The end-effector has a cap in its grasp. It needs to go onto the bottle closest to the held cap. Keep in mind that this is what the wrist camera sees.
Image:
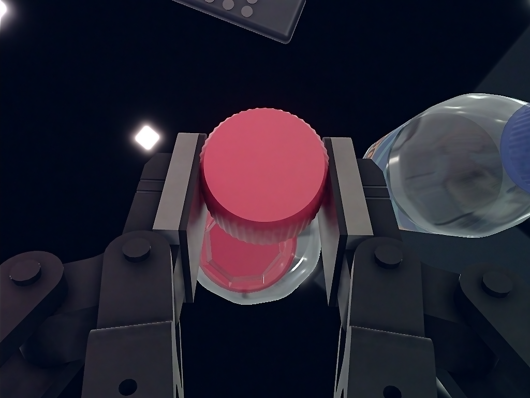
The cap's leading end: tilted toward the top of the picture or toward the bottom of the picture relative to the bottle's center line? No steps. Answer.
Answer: down

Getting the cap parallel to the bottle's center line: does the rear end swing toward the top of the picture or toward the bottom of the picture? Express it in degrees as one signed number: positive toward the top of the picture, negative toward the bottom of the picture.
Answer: -16

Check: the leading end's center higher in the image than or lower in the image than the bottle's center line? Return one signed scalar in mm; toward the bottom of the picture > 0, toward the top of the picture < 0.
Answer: -15

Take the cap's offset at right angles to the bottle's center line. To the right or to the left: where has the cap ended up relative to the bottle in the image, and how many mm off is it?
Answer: To the right, 6 mm

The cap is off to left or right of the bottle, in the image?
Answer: Right

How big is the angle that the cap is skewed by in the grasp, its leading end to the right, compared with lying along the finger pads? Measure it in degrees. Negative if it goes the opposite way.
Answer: 0

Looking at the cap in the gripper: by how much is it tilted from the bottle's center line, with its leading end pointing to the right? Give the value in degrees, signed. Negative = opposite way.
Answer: -1
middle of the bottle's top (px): (242, 244)
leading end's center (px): (263, 186)
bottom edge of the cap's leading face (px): (263, 245)
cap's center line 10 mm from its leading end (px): (263, 172)
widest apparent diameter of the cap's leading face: 121 px
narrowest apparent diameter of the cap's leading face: 114 px
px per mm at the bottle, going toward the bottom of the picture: 3.6
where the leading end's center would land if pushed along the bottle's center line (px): (263, 188)
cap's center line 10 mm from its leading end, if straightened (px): (263, 183)
